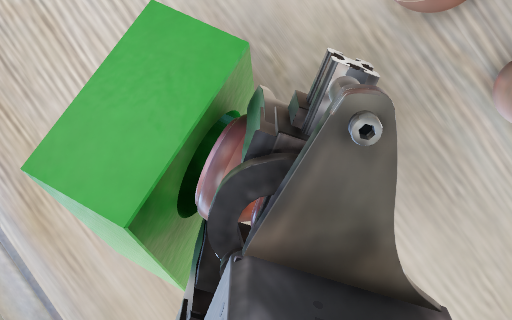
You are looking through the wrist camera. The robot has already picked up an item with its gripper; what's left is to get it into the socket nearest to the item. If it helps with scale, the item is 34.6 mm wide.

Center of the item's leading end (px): (218, 161)
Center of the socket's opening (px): (211, 164)
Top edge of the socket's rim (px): (238, 112)
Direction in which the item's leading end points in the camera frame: [-0.89, -0.42, 0.16]
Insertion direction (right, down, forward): [-0.87, -0.44, 0.24]
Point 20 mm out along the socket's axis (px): (267, 193)
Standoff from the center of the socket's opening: 3.2 mm
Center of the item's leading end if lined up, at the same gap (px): (219, 169)
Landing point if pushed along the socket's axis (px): (209, 157)
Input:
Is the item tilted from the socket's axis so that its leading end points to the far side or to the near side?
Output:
Near side
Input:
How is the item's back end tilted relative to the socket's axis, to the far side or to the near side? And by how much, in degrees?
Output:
4 degrees to the far side
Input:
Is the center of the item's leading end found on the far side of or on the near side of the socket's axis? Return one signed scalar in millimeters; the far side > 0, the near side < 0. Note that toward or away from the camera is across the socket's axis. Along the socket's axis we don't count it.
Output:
-5.1
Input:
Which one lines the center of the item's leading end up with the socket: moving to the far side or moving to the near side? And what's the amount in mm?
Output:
5.1 mm to the far side
